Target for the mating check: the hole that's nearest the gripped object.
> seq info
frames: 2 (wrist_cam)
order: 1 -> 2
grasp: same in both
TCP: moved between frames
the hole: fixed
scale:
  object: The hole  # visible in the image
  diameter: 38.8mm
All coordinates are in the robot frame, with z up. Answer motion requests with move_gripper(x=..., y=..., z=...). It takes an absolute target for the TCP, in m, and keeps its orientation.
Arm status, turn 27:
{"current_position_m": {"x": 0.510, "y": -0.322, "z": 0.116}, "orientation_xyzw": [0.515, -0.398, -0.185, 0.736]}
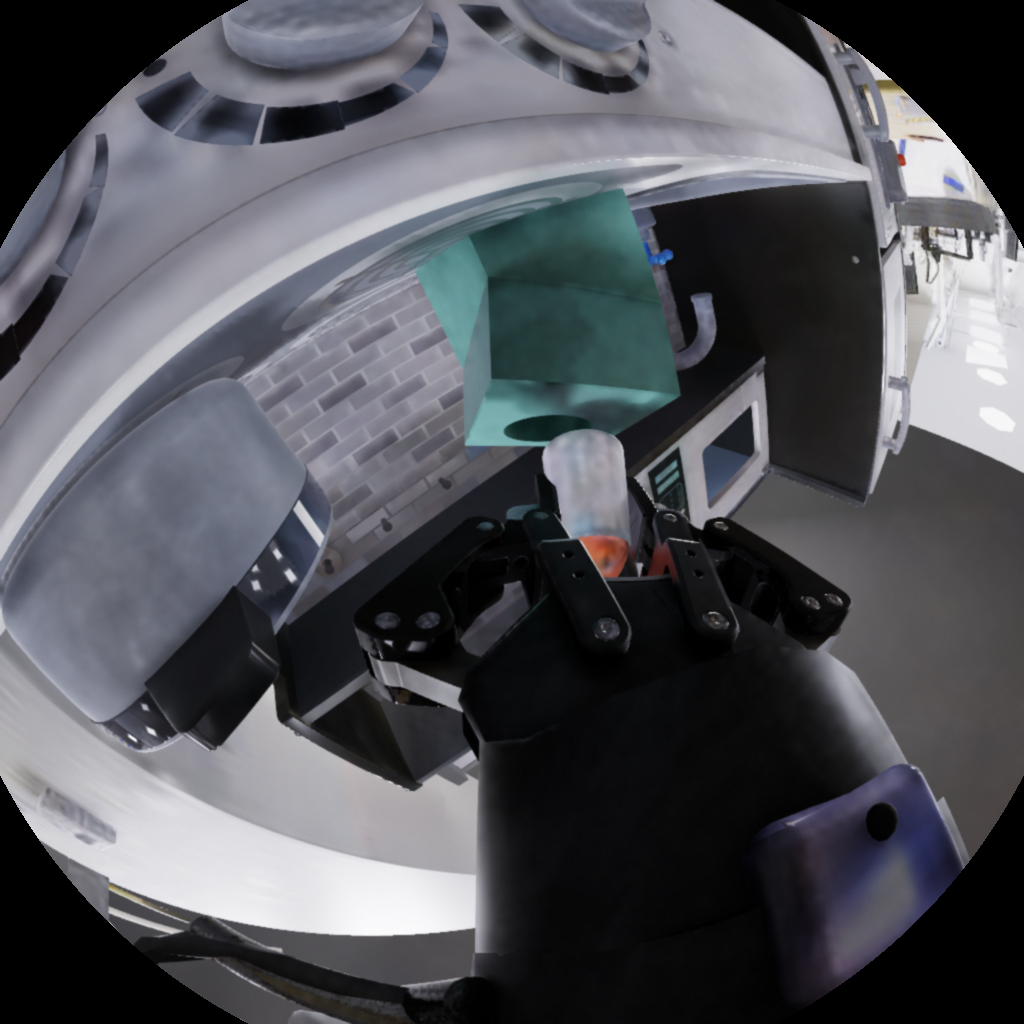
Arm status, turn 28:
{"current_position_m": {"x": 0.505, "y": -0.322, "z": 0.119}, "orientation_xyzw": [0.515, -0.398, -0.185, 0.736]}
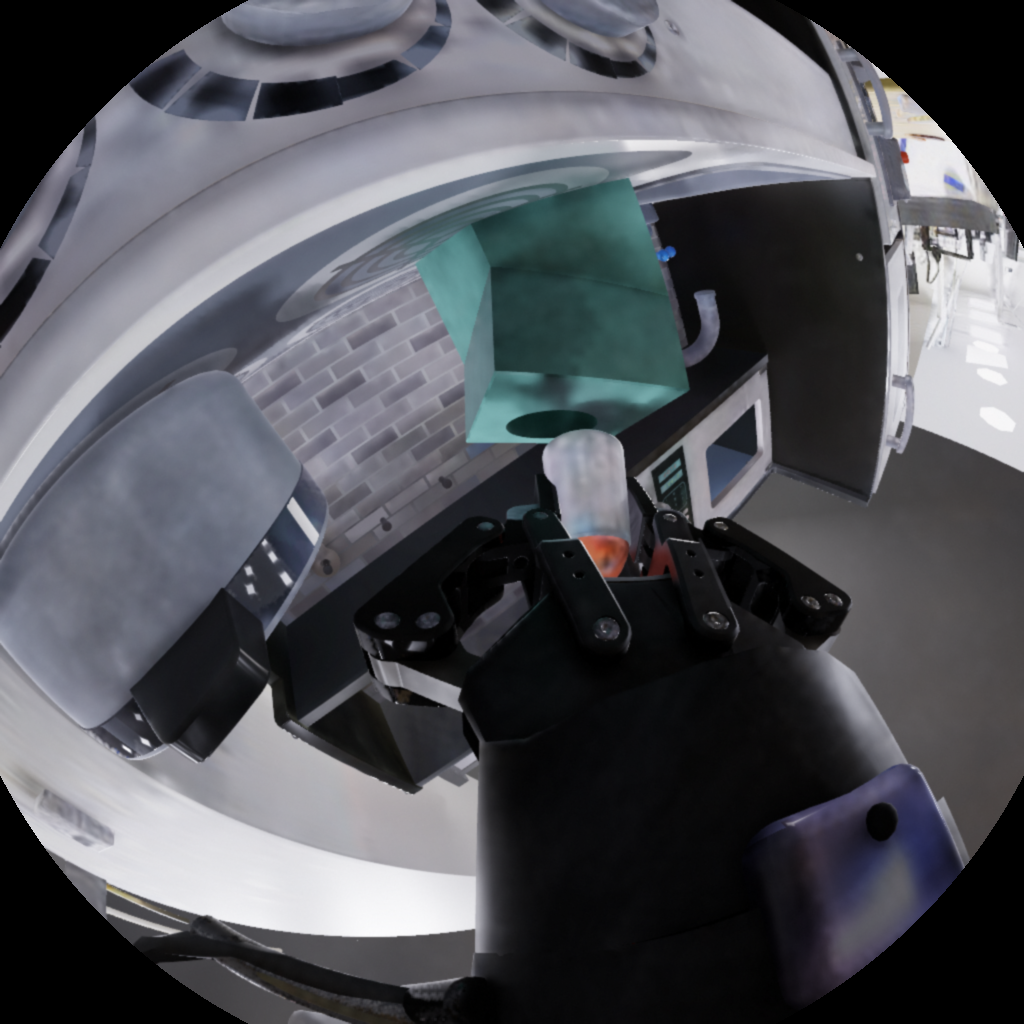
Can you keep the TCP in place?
move_gripper(x=0.505, y=-0.322, z=0.119)

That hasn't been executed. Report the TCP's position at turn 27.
{"x": 0.510, "y": -0.322, "z": 0.116}

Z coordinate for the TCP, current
0.119
